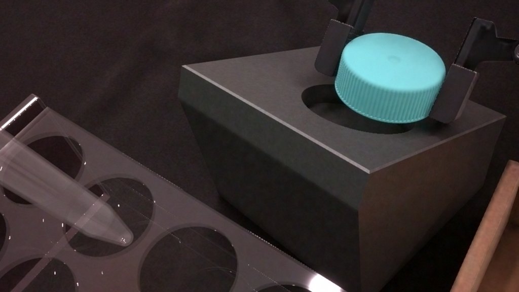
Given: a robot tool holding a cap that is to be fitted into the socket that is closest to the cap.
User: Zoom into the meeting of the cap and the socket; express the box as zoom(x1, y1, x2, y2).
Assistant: zoom(239, 0, 519, 280)
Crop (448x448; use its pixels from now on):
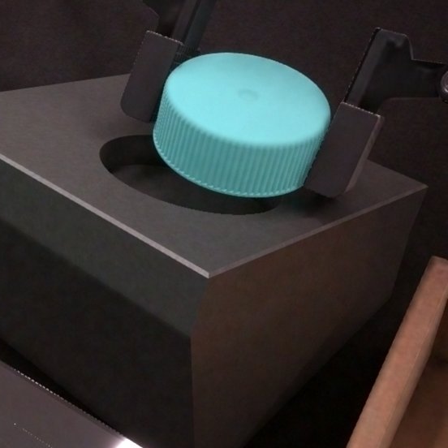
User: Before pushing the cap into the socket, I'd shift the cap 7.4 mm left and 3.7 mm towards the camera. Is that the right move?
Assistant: No. Tilt the cap's back end 16° away from the camera, pivoting on its leading end. Then make that move, and slide it straight in.
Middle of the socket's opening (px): (190, 171)
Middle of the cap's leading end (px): (234, 144)
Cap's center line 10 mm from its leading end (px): (245, 106)
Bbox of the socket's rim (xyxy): [99, 135, 283, 214]
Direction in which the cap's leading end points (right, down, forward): [-0.07, 0.74, 0.67]
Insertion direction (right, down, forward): [-0.17, 0.88, 0.45]
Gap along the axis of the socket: 7.0 mm
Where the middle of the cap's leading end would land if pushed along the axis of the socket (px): (226, 174)
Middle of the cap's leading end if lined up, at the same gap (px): (199, 141)
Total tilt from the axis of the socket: 16°
